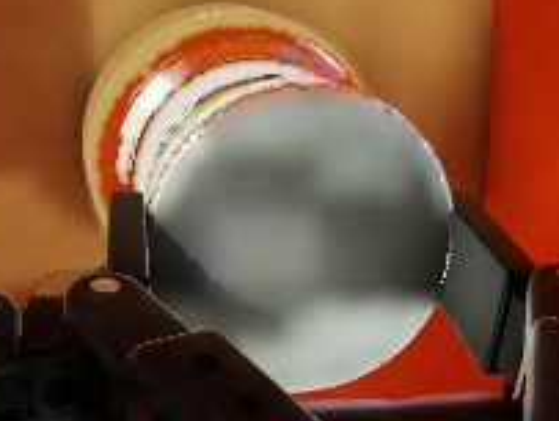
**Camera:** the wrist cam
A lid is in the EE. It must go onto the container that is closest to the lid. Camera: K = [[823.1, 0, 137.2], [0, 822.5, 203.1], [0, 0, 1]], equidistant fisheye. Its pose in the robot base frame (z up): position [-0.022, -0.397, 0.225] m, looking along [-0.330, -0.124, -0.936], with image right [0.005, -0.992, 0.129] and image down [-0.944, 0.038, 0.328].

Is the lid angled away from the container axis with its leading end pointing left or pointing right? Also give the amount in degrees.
Right, 8 deg

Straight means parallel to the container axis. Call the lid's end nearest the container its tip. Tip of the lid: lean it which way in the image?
Left

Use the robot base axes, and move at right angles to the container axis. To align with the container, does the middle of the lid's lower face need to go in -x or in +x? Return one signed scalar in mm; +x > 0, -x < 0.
-1.8

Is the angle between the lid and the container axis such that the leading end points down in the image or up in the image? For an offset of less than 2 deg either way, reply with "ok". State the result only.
Down

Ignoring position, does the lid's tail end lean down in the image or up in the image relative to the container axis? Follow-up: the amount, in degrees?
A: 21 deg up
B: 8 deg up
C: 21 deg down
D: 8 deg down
B

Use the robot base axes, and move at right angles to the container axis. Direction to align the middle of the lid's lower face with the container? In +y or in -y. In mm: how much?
-y, 2.1 mm

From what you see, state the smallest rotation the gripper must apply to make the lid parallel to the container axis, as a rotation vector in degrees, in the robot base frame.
[8, -8, 0]

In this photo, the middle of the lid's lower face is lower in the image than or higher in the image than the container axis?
Higher

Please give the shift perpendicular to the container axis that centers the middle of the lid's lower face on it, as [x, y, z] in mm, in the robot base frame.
[-1.8, -2.1, 0.0]

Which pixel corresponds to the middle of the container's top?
(266, 194)

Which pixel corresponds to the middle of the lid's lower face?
(293, 229)

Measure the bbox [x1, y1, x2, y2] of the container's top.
[148, 76, 377, 303]

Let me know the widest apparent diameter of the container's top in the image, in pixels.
240 px

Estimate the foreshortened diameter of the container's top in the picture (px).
217 px

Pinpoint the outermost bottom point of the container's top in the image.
(260, 304)

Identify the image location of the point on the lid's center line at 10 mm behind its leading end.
(302, 241)

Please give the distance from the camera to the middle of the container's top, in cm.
20.0 cm

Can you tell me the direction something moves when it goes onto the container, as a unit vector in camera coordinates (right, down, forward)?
[-0.13, -0.33, 0.94]

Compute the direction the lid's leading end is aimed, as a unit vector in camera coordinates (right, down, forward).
[0.00, -0.19, 0.98]

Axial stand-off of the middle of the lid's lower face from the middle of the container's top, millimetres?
28.1 mm

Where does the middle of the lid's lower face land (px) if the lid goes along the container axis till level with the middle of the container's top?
(258, 188)
